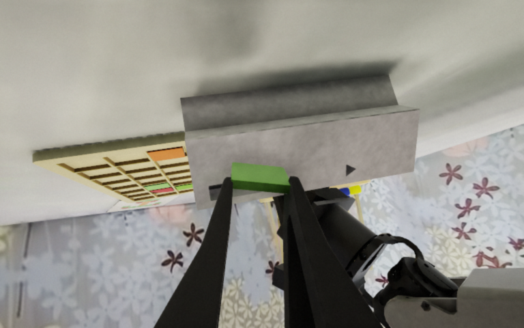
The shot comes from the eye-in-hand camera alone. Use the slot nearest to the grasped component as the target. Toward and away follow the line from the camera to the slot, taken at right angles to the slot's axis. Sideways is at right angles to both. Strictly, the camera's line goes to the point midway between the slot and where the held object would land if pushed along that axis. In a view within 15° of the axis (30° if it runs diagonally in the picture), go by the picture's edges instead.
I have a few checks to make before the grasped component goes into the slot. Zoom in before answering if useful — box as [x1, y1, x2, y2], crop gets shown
[160, 70, 320, 230]
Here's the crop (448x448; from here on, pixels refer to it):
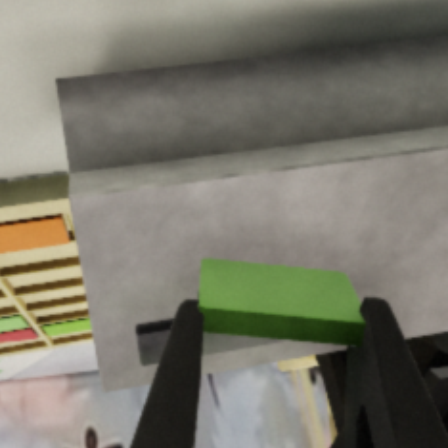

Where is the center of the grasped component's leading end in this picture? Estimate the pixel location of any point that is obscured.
[272, 274]

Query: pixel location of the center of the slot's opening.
[216, 332]

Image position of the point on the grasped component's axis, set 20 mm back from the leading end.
[281, 315]

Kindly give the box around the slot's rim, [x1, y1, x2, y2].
[134, 299, 294, 366]

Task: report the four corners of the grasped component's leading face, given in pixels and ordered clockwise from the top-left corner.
[201, 256], [346, 271], [342, 292], [198, 278]

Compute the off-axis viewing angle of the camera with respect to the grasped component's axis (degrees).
18 degrees

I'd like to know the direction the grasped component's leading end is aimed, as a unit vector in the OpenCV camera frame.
[-0.08, -0.29, 0.95]

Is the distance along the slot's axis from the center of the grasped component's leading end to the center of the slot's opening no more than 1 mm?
No

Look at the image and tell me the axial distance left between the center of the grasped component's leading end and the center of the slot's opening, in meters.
0.0112 m

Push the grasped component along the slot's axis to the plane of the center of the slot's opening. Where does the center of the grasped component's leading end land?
[259, 255]

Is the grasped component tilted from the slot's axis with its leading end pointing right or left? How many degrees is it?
Right, 7 degrees

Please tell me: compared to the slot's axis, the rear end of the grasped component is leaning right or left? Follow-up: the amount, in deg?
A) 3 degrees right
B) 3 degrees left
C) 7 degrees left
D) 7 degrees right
C

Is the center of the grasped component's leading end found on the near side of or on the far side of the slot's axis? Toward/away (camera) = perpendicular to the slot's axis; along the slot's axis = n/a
Near side

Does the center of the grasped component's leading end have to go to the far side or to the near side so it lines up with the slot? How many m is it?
Far side, 0.0098 m

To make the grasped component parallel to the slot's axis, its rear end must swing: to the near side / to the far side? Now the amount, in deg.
Far side, 5 degrees

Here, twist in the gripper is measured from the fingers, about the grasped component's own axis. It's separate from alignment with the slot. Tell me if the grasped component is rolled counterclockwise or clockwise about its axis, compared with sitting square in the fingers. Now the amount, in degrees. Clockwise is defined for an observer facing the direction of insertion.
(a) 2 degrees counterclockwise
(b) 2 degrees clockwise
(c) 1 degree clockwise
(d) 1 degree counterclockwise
b

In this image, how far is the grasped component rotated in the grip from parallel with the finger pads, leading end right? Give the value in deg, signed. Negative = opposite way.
0

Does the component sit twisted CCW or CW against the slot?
It sits twisted 12° CW.

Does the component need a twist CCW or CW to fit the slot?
It needs a 12° twist CCW.

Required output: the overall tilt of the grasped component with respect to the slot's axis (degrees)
9 degrees
